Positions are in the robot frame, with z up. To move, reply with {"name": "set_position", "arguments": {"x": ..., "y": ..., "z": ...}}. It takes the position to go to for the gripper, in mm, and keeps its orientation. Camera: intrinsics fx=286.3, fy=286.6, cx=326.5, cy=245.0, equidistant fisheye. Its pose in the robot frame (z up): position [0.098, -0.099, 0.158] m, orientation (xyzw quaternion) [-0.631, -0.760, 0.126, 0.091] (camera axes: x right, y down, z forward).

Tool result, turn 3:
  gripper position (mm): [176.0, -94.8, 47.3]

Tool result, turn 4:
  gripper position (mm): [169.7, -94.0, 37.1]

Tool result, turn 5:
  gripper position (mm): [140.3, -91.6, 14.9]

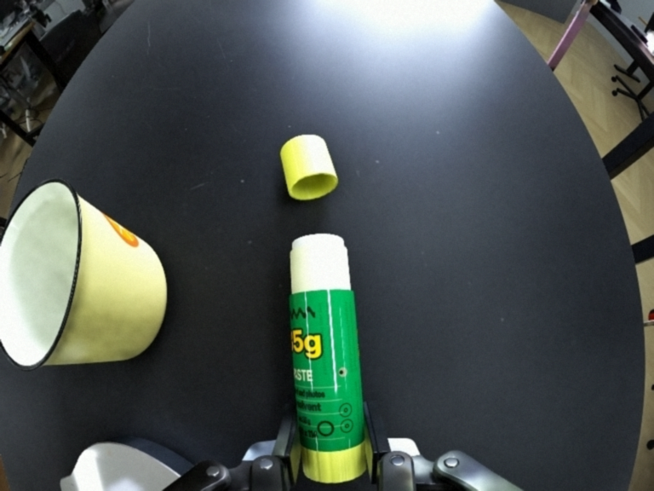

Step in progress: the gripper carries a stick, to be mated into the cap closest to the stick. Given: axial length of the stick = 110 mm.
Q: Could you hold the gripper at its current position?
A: {"name": "set_position", "arguments": {"x": 140.3, "y": -91.6, "z": 14.9}}
